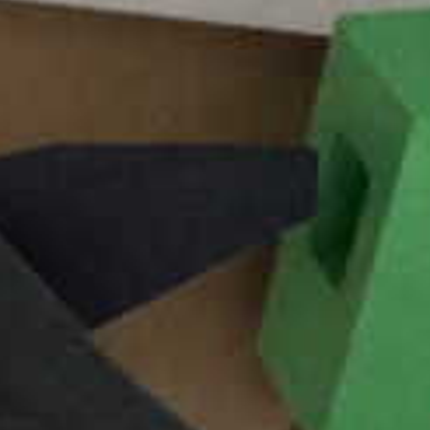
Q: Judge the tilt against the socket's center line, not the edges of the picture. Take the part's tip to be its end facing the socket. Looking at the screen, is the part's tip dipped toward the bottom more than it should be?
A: No
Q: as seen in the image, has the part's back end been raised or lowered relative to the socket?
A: it's been lowered.
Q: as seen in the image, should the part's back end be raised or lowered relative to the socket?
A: it should be raised.
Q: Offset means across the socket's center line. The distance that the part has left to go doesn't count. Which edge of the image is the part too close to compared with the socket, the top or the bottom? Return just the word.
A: top
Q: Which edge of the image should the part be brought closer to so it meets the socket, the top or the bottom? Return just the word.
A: bottom
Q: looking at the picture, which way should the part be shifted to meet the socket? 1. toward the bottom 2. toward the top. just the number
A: 1
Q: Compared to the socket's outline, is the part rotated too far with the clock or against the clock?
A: against
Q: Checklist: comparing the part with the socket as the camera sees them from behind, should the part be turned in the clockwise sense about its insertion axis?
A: Yes
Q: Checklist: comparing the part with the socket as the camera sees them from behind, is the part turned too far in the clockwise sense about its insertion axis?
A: No
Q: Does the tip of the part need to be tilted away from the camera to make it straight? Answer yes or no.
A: yes
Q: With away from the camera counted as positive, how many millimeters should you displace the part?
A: 2 mm
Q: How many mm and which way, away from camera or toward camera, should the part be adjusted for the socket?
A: 2 mm away from the camera.
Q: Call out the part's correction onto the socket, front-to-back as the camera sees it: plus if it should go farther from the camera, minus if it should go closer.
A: +2 mm
